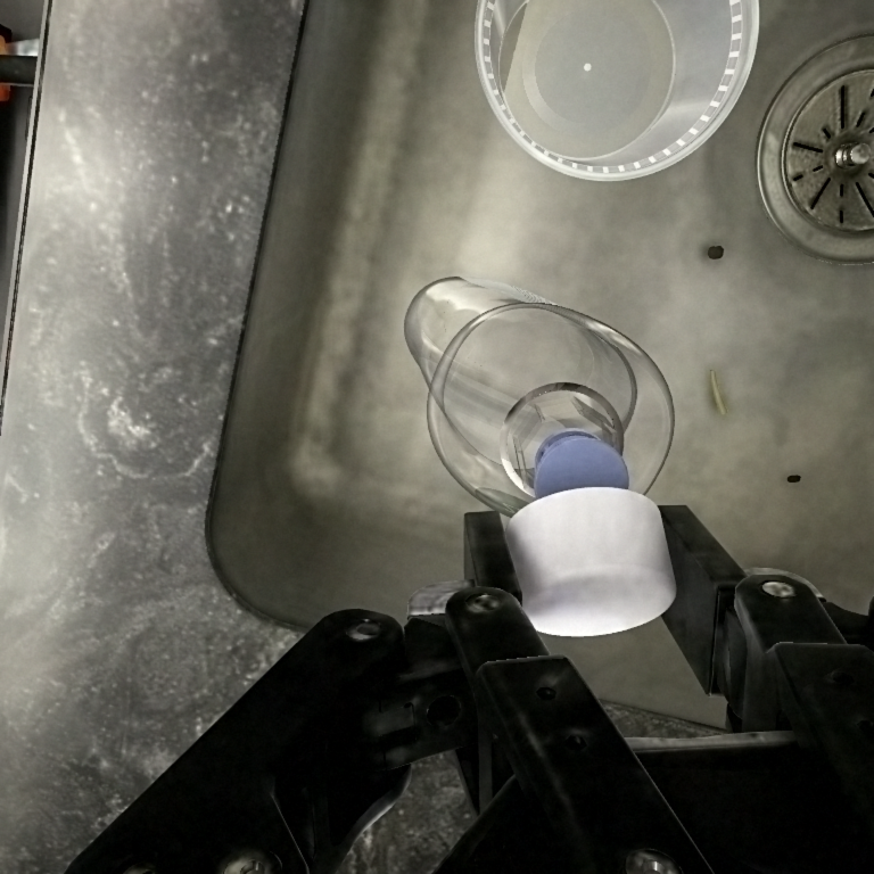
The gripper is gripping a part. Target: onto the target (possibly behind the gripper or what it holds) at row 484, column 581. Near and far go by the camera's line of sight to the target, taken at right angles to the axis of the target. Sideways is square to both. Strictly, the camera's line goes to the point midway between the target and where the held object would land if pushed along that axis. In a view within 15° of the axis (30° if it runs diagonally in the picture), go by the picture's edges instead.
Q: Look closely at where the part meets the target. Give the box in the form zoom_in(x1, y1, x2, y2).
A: zoom_in(480, 370, 730, 620)
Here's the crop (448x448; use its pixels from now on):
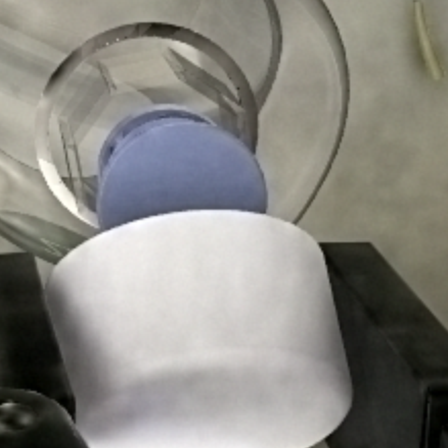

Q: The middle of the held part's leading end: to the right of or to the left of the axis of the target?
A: left

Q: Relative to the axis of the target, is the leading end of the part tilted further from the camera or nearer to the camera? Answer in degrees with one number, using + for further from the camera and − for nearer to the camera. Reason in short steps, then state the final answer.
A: If it were straight, the part would be seen about 23° from end-on
It's seen about 62° from end-on
Its back end leans 62 - 23 = 39° further from the camera, so its leading end points nearer to the camera
=> -39

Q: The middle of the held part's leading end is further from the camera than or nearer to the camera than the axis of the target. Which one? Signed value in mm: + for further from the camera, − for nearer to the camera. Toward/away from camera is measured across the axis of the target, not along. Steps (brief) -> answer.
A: Leading end at [182, 281], target at [182, 204]
Gap along the axis ≈ 10.4 mm
Pushed straight on, it lands at [169, 250]
Its miss has a component of 36.9 px further from the camera
Scale that way ≈ 7.76 px/mm
Offset = 36.9 / 7.76 = 4.8 mm
=> 4.8
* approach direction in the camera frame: [0.02, -0.25, 0.97]
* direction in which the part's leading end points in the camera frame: [-0.05, -0.81, 0.58]
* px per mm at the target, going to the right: 8.4
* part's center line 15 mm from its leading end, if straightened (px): [204, 333]
